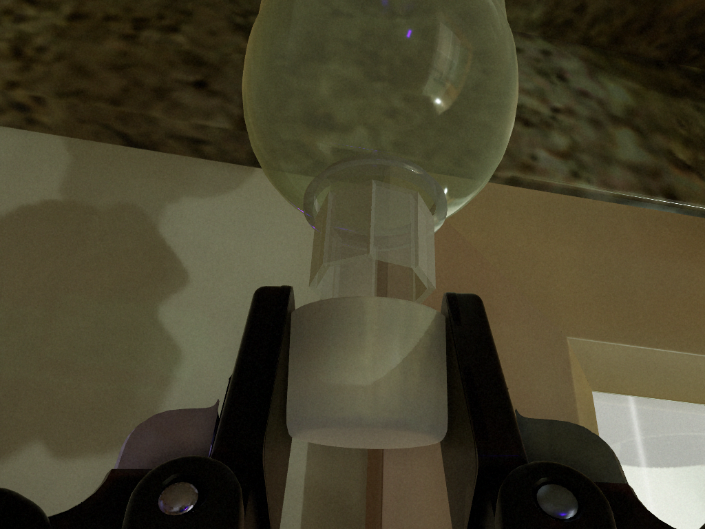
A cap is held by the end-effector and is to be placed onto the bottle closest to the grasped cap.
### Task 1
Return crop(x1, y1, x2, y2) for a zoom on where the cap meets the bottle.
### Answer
crop(220, 220, 490, 490)
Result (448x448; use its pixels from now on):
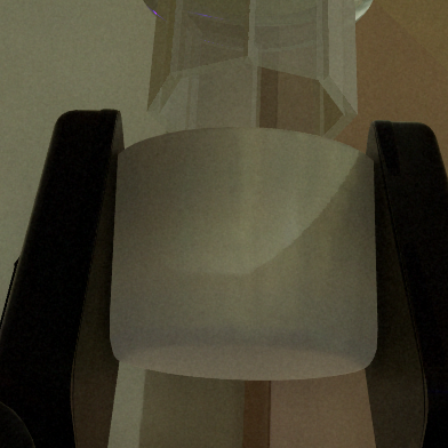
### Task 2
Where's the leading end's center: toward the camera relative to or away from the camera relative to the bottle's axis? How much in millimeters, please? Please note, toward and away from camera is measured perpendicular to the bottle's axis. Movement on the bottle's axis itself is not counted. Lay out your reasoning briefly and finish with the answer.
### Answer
Leading end at (245, 174), bottle at (251, 113)
Gap along the axis ≈ 7.4 mm
Pushed straight on, it lands at (248, 112)
Its miss has a component of 0.6 px toward the camera
Scale that way ≈ 4.56 px/mm
Offset = 0.6 / 4.56 = 0.1 mm
Answer: Toward, 0.1 mm
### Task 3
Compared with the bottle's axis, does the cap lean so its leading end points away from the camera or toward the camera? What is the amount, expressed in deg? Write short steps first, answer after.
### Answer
Leading end at (245, 174)
10 mm back along its center line: (243, 268)
If it were straight, that would be at (242, 264)
The difference has a component of 4.8 px away from the camera
At about 3.66 px/mm, that's 4.8 / 3.66 = 1.3 mm
Its back end leans asin(1.3 / 10) = 7° that way, so its leading end points toward the camera
Answer: Toward, 7 degrees
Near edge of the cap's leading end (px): (247, 125)
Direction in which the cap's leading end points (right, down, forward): [0.04, -0.91, 0.41]
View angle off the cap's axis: 71 degrees
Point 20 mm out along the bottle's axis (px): (244, 290)
